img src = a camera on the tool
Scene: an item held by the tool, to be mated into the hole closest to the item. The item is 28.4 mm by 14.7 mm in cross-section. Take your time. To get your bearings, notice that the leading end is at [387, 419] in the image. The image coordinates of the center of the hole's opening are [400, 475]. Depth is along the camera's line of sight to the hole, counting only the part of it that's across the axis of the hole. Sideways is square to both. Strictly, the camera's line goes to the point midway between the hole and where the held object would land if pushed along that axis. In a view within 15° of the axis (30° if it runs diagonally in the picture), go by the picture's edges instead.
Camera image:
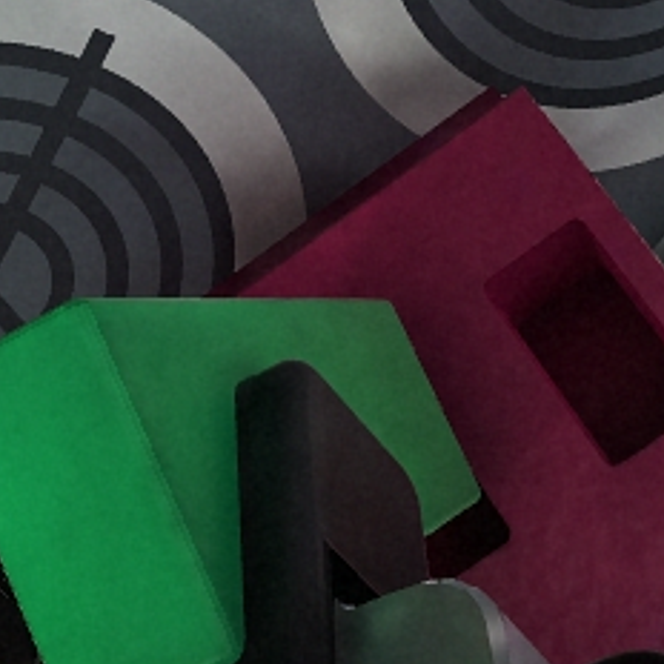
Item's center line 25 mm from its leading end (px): [332, 436]
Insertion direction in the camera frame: [0.32, 0.25, 0.91]
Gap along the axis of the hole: 3.7 mm
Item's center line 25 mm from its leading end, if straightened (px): [329, 384]
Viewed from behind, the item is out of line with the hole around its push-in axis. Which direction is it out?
Clockwise
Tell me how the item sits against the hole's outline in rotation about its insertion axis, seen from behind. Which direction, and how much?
Clockwise, 11 degrees
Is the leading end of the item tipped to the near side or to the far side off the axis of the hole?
Far side
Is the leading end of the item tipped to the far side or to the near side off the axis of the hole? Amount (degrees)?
7 deg to the far side
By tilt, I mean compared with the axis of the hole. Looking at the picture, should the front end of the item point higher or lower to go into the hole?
lower
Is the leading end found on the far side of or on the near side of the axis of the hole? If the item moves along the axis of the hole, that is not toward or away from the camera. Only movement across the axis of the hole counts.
Far side
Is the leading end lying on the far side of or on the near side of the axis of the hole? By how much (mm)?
3.9 mm to the far side
